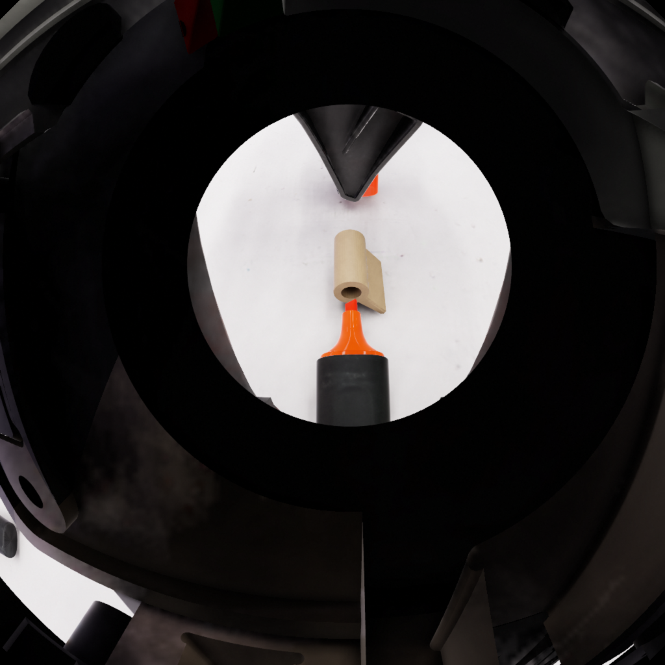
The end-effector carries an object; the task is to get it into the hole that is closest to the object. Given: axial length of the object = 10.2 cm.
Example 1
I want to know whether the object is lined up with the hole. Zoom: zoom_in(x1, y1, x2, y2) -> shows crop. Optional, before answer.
zoom_in(290, 250, 400, 360)
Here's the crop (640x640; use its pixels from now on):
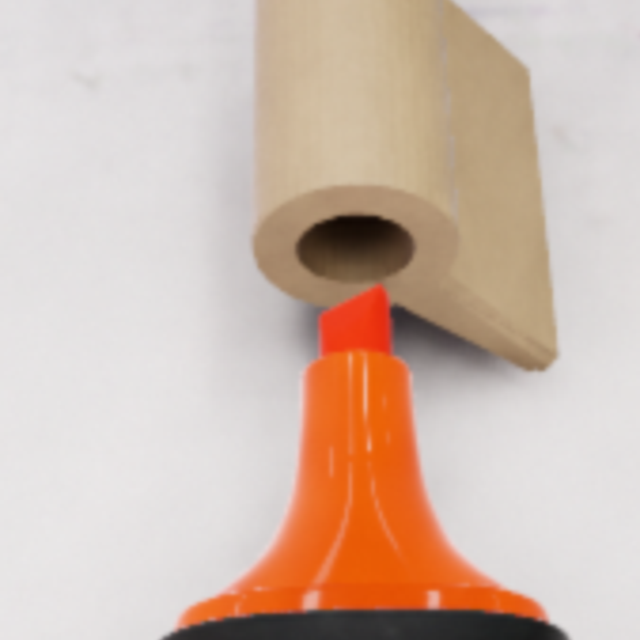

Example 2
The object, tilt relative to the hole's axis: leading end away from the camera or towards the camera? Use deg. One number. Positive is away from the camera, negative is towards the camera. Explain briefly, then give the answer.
If it were straight, the object would be seen about 54° from end-on
It's seen about 59° from end-on
Its rear end leans 59 - 54 = 5° away from the camera, so its leading end points towards the camera
Answer: -5

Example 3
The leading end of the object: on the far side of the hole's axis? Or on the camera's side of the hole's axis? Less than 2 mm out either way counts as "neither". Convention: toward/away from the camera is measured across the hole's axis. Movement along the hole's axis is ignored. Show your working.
Leading end at (357, 293), hole at (355, 249)
Gap along the axis ≈ 9.0 mm
Pushed straight in, it lands at (354, 198)
Its miss has a component of 51.2 px towards the camera
Scale that way ≈ 8.06 px/mm
Offset = 51.2 / 8.06 = 6.4 mm
Answer: Camera's side

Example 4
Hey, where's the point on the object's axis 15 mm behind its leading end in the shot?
(362, 480)

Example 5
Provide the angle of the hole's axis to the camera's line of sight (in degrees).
52

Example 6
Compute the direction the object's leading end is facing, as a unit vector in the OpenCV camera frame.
[0.01, -0.91, 0.42]
